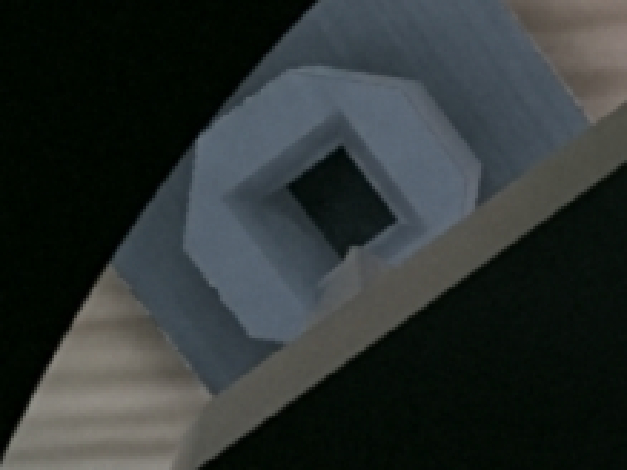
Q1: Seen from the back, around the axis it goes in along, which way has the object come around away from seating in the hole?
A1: Counterclockwise
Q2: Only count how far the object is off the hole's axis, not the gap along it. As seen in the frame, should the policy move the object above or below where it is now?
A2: Above
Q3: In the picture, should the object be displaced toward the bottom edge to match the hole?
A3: No
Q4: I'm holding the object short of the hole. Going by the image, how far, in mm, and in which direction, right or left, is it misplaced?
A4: 7 mm, right
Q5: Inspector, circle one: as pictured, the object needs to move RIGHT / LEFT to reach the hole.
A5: Left
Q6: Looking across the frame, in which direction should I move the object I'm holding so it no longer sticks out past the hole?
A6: To the left.
